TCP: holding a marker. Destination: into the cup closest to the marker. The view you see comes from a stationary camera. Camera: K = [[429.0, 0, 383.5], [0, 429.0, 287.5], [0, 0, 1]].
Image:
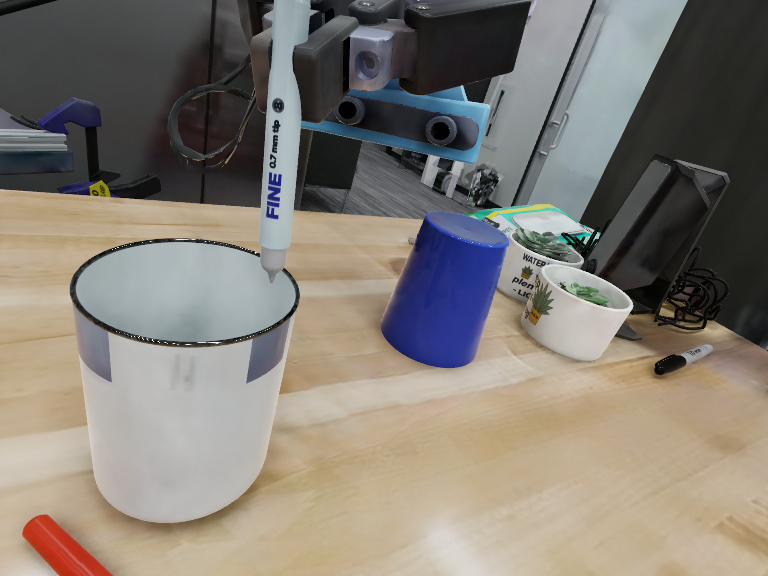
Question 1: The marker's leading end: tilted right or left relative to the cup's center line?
Right

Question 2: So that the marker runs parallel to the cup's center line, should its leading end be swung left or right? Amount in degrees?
Left, 3°

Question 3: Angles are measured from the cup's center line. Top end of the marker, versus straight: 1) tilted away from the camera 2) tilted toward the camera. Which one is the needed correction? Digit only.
2

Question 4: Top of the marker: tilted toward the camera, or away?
Away

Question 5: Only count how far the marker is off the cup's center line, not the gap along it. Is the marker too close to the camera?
Yes.

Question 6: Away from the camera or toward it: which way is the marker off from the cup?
toward

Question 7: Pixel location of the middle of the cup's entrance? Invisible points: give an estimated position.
x=196, y=282

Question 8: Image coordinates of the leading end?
x=271, y=283

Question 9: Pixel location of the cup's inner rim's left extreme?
x=81, y=271

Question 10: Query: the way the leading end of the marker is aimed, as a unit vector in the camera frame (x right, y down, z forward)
[-0.17, 0.90, 0.40]

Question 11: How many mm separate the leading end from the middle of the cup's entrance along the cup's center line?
6.7 mm

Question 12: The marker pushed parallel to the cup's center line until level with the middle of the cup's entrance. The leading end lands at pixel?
x=269, y=299

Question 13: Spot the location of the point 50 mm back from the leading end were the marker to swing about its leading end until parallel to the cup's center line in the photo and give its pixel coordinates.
x=292, y=140

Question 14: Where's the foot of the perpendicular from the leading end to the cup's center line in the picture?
x=197, y=265
